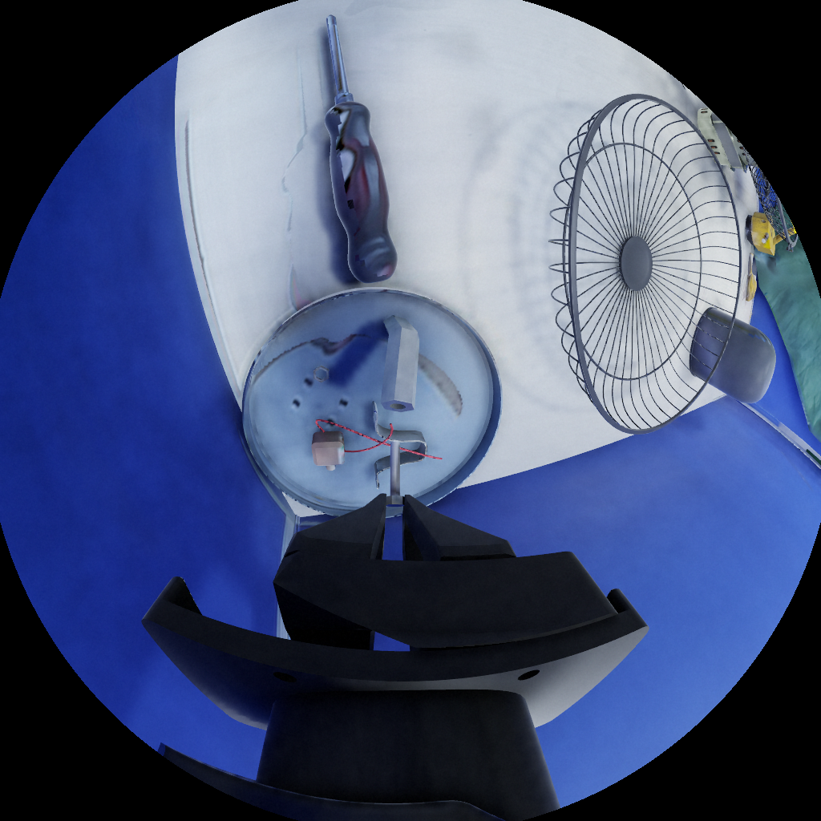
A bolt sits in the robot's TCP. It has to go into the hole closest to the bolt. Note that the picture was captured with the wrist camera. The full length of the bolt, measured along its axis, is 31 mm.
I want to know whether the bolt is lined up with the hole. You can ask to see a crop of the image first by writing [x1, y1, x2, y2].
[310, 360, 460, 510]
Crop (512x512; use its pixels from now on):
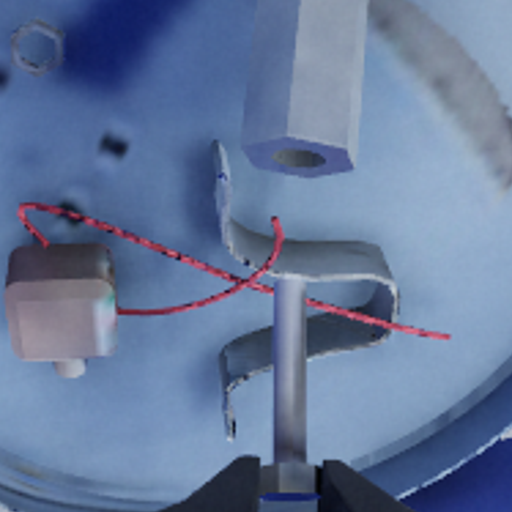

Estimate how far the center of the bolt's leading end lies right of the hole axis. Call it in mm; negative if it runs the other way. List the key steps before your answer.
Leading end at (289, 284), hole at (298, 158)
Gap along the axis ≈ 19.3 mm
Pushed straight in, it lands at (301, 159)
Its miss has a component of 2.5 px right
Scale that way ≈ 6.64 px/mm
Offset = 2.5 / 6.64 = 0.4 mm
Answer: +0.4

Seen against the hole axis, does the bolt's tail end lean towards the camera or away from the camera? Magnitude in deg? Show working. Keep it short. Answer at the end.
If it were straight, the bolt would be seen about 78° from end-on
It's seen about 70° from end-on
Its tail end leans 78 - 70 = 8° towards the camera, so its leading end points away from the camera
Answer: towards, 8°

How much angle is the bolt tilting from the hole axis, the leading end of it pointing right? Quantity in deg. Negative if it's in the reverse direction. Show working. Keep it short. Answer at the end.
Leading end at (289, 284)
30 mm back along its center line: (289, 490)
If it were straight, that would be at (271, 491)
The difference has a component of 17.7 px right
At about 7.26 px/mm, that's 17.7 / 7.26 = 2.4 mm
Its tail end leans asin(2.4 / 30) = 5° that way, so its leading end points left
Answer: -5

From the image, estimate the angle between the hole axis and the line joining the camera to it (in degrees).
70°

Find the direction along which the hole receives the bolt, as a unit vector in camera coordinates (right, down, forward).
[0.07, -0.94, 0.33]

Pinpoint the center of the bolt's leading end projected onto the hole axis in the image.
(287, 283)
